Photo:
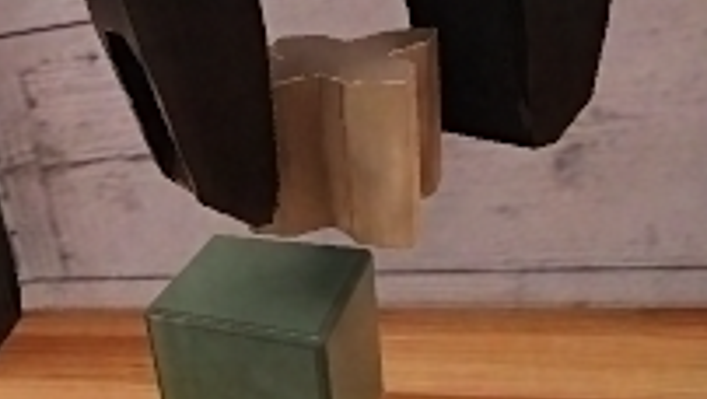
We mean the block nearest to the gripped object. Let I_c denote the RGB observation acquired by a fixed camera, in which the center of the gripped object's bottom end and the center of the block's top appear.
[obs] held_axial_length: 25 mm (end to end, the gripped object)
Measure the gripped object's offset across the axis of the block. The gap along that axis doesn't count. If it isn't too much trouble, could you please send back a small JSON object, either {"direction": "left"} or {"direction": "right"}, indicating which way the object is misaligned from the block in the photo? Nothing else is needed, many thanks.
{"direction": "right"}

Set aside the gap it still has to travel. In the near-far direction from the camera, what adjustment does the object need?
Move it nearer the camera.

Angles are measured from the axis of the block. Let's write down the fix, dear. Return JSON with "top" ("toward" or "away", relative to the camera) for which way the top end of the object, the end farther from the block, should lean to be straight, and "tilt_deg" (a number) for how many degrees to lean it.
{"top": "away", "tilt_deg": 2}
